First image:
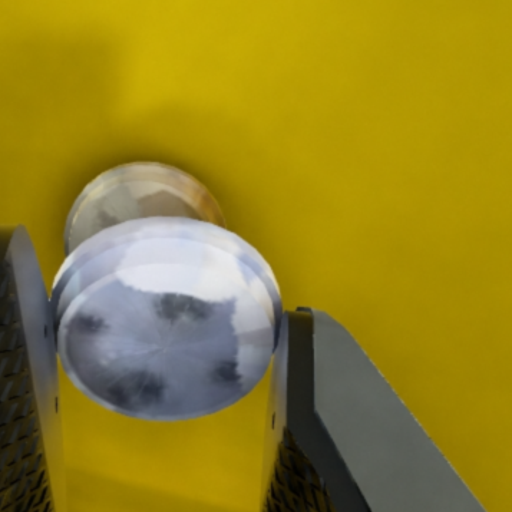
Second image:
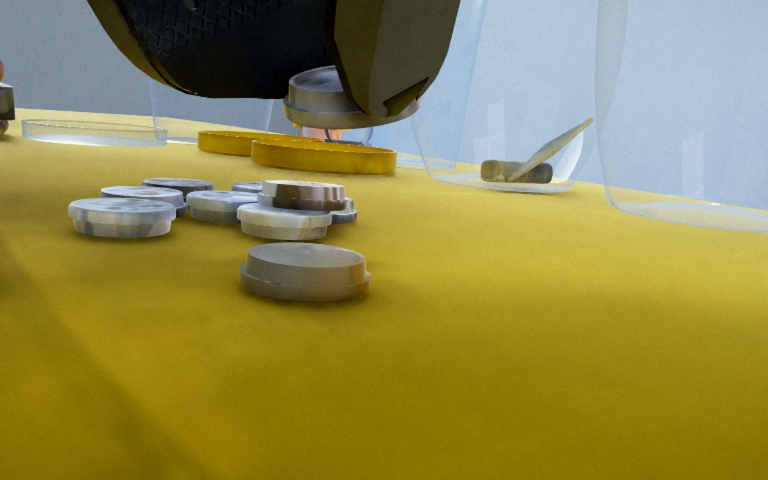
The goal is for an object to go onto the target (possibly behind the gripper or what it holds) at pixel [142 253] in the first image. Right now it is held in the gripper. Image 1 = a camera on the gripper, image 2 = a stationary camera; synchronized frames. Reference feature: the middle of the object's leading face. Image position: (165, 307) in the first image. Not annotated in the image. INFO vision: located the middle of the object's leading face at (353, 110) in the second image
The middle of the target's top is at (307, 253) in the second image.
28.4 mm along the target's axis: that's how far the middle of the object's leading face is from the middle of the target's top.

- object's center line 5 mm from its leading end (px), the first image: (165, 338)
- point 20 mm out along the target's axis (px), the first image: (126, 310)
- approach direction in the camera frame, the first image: [0.08, -0.27, 0.96]
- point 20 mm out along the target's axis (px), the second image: (313, 151)
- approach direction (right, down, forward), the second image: [-0.08, 0.98, 0.17]
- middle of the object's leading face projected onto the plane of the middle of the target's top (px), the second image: (343, 256)
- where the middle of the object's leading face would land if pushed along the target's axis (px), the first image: (178, 226)

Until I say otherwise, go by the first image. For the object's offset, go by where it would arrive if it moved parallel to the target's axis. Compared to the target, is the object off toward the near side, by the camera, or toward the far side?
Toward the near side, 5.6 mm.

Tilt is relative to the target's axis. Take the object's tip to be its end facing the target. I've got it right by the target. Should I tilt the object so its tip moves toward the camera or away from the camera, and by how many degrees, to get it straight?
Tip away from the camera, 16°

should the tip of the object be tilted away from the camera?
yes

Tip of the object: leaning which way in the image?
Left

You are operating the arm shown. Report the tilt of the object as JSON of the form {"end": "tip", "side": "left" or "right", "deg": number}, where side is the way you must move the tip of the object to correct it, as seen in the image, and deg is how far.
{"end": "tip", "side": "right", "deg": 7}

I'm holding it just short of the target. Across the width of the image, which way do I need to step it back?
To the left.

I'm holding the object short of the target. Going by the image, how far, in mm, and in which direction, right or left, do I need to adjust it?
4.4 mm, left
